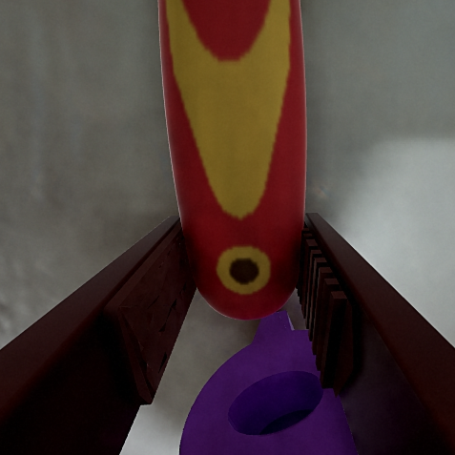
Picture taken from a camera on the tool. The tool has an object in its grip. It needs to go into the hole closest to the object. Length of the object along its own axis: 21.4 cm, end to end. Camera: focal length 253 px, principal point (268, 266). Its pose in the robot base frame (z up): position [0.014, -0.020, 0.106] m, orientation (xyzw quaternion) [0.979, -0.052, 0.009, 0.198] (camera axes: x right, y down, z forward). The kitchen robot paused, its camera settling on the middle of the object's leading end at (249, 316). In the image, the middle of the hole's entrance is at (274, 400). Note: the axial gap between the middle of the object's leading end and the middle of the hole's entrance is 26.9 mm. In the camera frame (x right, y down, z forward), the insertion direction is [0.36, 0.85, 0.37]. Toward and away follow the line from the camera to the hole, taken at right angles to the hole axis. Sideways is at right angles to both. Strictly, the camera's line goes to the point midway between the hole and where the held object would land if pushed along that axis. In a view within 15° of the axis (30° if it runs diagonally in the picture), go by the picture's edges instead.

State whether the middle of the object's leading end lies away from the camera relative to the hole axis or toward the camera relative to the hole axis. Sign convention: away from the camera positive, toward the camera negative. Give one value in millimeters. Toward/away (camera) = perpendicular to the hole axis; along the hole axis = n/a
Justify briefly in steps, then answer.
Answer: Leading end at (249, 316), hole at (274, 400)
Gap along the axis ≈ 26.9 mm
Pushed straight in, it lands at (279, 376)
Its miss has a component of 16.9 px away from the camera
Scale that way ≈ 2.37 px/mm
Offset = 16.9 / 2.37 = 7.1 mm
=> +7.1
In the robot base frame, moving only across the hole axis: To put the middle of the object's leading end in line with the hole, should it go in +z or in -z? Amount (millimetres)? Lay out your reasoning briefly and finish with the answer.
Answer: Move right ≈ -4.9 mm, along [0.92, 0.25, -0.31]
Move away from the camera ≈ -7.1 mm, along [-0.30, -0.08, -0.95]
z: -4.9 × -0.31 + -7.1 × -0.95 = 8.3 mm
=> +z, 8.3 mm
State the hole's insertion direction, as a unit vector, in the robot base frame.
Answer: [0.27, -0.96, 0.00]
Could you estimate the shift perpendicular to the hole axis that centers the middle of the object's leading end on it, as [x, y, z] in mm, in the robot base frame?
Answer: [-2.4, -0.7, 8.3]
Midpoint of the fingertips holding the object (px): (246, 250)
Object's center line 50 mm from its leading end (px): (237, 132)
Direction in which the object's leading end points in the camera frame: [0.03, 0.93, 0.38]
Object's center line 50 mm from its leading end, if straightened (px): (165, 147)
